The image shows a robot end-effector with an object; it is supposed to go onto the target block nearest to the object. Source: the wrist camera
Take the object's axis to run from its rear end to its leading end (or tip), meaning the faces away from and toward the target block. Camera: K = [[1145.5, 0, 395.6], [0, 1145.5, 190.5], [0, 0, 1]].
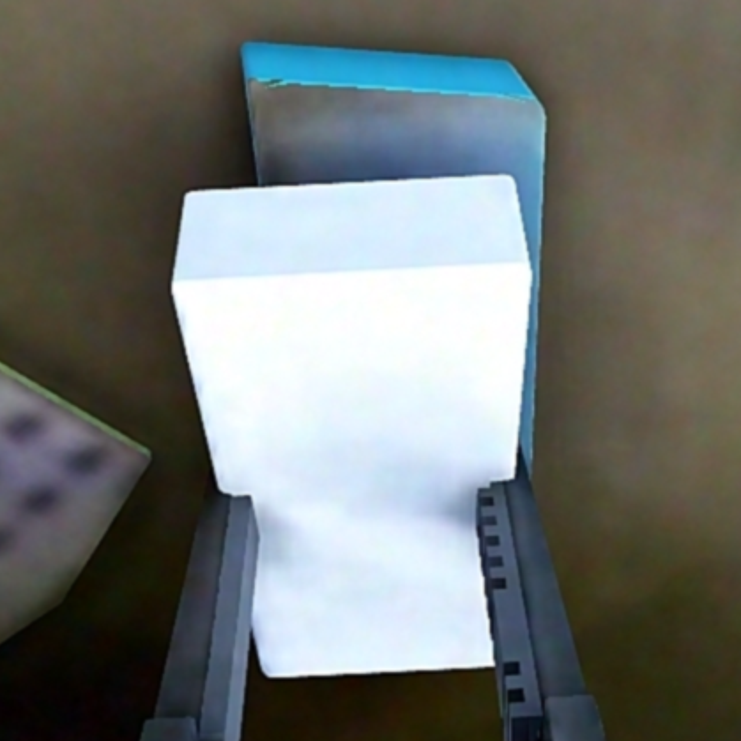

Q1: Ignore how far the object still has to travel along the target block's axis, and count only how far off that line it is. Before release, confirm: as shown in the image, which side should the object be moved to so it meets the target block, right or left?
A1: Right
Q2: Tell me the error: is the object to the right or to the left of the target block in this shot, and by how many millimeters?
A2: To the left, 9.9 millimeters
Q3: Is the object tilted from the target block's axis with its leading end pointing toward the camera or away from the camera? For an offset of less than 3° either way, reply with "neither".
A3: toward
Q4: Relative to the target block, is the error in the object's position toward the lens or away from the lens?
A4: Toward the lens
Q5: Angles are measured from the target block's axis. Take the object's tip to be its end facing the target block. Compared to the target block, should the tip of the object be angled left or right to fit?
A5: Left.
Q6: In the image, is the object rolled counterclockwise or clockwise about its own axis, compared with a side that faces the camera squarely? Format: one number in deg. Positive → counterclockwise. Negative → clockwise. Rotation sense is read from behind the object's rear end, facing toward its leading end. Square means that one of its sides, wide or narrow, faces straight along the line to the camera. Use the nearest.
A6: +2
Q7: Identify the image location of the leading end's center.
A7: (368, 418)
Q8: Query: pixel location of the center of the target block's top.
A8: (410, 356)
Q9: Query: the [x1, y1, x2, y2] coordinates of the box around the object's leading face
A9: [183, 174, 514, 588]
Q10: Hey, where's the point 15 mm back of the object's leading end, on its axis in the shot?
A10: (371, 495)
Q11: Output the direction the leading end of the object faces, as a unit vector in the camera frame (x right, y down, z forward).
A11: [-0.04, -0.66, 0.75]
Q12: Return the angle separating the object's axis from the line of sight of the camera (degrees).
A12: 53°
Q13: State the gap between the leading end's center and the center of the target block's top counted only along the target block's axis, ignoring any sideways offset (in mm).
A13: 16.8 mm
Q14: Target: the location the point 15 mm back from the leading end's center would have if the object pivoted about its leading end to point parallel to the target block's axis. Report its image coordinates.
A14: (383, 478)
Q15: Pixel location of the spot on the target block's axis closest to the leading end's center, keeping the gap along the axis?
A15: (428, 414)
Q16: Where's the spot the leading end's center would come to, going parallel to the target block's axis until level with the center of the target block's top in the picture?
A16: (354, 360)
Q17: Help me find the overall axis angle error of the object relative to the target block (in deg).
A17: 16°
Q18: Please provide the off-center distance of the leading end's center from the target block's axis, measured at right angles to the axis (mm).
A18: 10.3 mm
